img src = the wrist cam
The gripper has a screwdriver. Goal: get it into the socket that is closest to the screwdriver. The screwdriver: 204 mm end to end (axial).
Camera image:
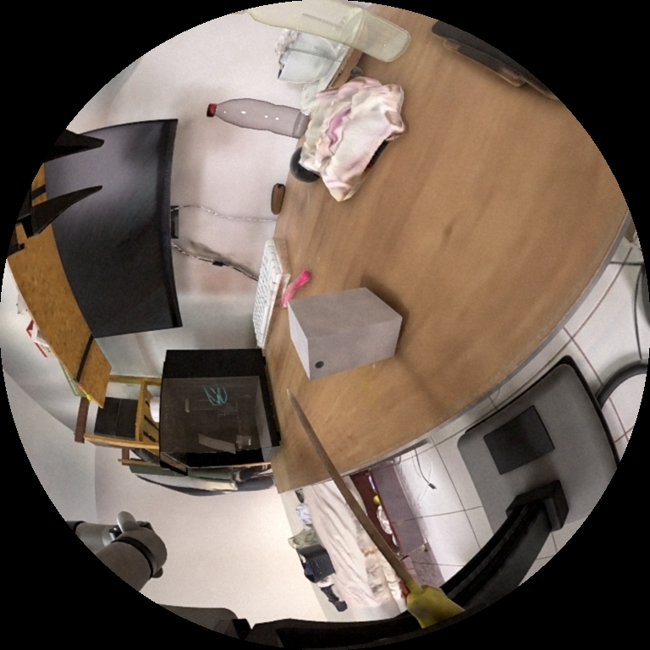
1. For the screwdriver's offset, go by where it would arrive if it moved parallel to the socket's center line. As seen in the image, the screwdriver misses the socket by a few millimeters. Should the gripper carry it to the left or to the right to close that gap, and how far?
To the right, 22 mm
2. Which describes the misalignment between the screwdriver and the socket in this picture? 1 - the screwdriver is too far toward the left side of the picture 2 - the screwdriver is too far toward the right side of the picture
1
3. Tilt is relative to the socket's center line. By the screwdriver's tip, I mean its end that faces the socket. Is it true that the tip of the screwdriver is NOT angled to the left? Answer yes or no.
no
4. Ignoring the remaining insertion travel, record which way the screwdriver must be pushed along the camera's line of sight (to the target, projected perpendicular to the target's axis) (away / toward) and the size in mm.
Toward, 7 mm
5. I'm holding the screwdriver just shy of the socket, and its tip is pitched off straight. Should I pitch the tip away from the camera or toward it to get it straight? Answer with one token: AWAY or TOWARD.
AWAY
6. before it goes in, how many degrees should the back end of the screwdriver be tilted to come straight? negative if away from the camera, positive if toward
+6°
